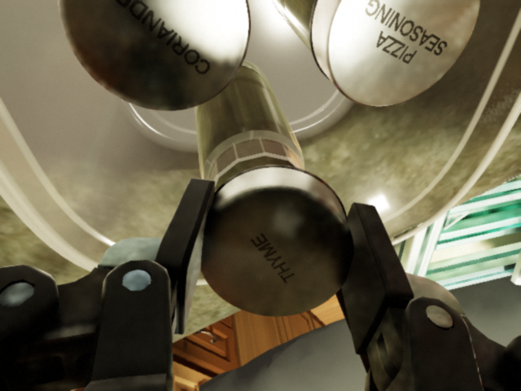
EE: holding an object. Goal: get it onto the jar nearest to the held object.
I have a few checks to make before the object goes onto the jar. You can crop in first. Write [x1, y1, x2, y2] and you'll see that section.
[160, 50, 460, 350]
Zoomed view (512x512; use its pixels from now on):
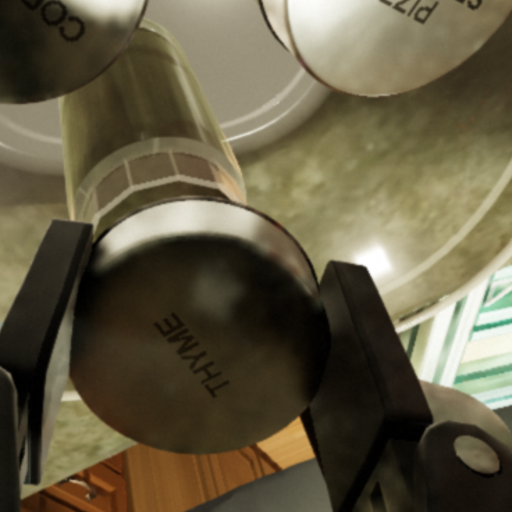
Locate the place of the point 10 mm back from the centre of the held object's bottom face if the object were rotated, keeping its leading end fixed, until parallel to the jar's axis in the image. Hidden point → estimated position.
x=208, y=352
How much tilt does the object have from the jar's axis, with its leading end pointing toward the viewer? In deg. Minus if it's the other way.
-19
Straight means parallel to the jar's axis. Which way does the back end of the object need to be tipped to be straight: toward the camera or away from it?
The back end needs to be tipped away from the camera.
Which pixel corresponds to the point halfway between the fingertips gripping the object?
x=196, y=281
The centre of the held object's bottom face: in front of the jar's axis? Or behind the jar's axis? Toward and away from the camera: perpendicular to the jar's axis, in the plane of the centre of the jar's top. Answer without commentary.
in front
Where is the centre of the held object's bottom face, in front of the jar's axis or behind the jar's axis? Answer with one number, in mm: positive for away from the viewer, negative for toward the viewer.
-4.2
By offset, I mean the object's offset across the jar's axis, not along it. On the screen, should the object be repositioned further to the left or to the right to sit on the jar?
It should be repositioned further to the left.
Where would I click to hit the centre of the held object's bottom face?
x=195, y=309
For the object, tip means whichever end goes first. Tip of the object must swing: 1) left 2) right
1
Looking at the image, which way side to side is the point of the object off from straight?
Right
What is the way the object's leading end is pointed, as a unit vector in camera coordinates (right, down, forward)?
[0.05, -0.42, 0.91]
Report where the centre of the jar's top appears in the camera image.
x=169, y=248
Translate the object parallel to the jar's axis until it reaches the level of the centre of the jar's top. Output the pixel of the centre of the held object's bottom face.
x=173, y=232
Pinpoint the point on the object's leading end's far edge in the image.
x=216, y=405
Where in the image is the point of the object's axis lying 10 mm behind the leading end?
x=194, y=340
